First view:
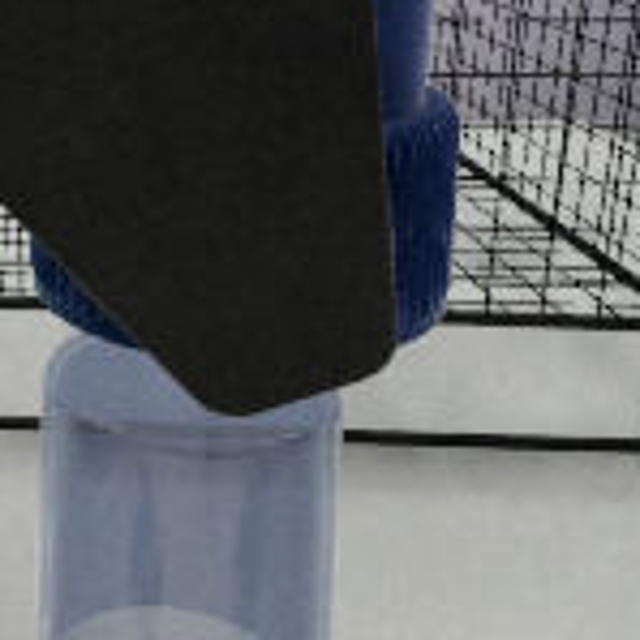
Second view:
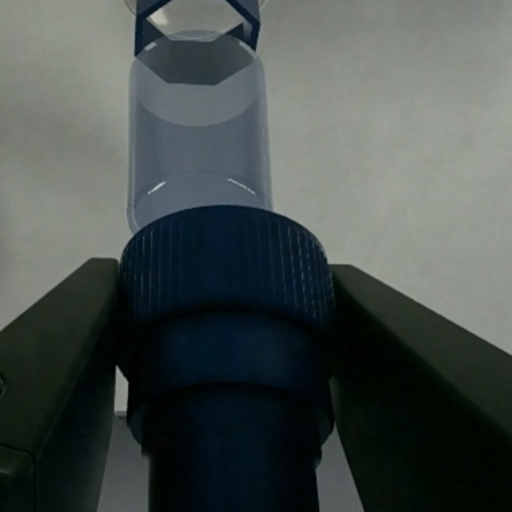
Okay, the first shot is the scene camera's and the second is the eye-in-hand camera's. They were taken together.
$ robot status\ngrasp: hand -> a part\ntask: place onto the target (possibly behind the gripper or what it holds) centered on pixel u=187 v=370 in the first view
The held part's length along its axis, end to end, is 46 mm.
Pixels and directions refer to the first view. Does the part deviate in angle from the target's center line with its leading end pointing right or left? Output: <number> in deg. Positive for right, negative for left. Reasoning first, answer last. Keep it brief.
Leading end at (227, 282)
10 mm back along its center line: (230, 150)
If it were straight, that would be at (233, 150)
The difference has a component of 3.3 px left
At about 15.09 px/mm, that's 3.3 / 15.09 = 0.2 mm
Its rear end leans asin(0.2 / 10) = 1° that way, so its leading end points right
Answer: +1
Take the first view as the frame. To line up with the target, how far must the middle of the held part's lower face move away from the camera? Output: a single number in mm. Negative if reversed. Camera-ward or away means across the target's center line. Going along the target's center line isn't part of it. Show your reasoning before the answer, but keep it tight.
The first view: leading end at (227, 282), target at (187, 370)
The second view: leading end at (222, 268), target at (199, 222)
Let g be the gap along the axis, d the offset away from the first view's camera, and s the offset to the right in the first view
s ≈ 2.5 mm
In the first view it looks 6.5 mm out along the axis: 0.9 g + 0.44 d - 0.01 s = 6.5
In the second view it looks 3.0 mm across the axis (right is positive): 1.0 d - 0.02 s = 3.0
Solving: g = 5.8 mm, d = 3.0 mm
Answer: -3.0
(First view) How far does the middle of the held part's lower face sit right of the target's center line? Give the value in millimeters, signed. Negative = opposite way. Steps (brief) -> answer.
Leading end at (227, 282), target at (187, 370)
Gap along the axis ≈ 5.8 mm
Pushed straight on, it lands at (224, 355)
Its miss has a component of 36.1 px right
Scale that way ≈ 14.42 px/mm
Offset = 36.1 / 14.42 = 2.5 mm
Answer: +2.5
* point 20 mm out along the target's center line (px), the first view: (197, 99)
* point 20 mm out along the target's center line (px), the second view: (202, 358)
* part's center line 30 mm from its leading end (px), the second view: (232, 504)
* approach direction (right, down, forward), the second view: [0.04, -0.69, 0.73]
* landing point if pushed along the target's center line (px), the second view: (220, 233)
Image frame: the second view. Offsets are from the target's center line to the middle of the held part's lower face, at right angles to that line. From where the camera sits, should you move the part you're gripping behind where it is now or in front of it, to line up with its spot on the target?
In front
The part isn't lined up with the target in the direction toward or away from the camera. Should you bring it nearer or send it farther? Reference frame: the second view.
Nearer
